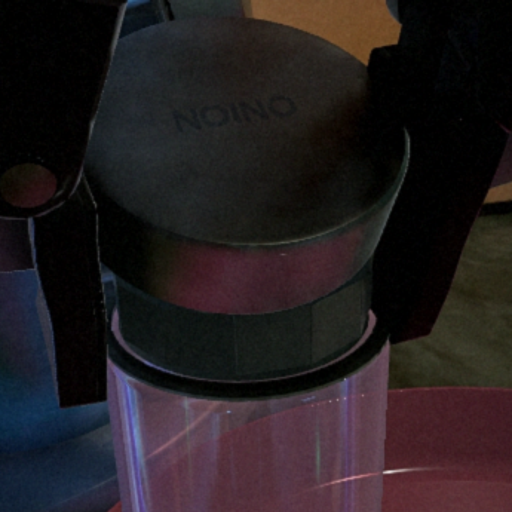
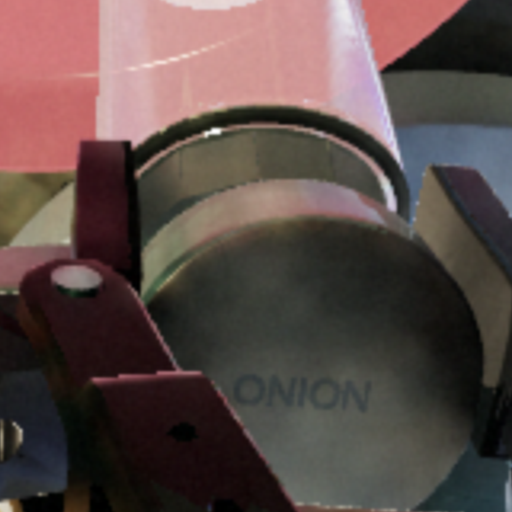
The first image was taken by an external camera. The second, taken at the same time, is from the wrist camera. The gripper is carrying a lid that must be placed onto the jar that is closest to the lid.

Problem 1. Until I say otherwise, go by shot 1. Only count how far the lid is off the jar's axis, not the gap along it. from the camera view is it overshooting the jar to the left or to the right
to the left

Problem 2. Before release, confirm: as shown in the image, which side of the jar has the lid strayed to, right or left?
Left

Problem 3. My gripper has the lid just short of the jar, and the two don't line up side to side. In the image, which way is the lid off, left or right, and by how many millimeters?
Left, 1.5 mm

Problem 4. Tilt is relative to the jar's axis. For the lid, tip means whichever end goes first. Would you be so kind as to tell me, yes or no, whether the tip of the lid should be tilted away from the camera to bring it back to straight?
No

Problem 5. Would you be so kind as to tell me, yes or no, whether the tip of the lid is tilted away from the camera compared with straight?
Yes

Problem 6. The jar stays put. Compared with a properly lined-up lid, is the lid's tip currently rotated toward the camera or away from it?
The tip is rotated 26° away from the camera.

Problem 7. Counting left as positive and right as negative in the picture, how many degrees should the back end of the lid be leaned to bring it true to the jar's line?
8°

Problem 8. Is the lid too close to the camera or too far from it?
Too close

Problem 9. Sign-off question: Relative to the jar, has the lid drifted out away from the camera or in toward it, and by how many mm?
In toward the camera, 1.2 mm

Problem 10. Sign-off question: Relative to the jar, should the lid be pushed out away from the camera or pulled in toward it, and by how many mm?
Out away from the camera, 1.2 mm
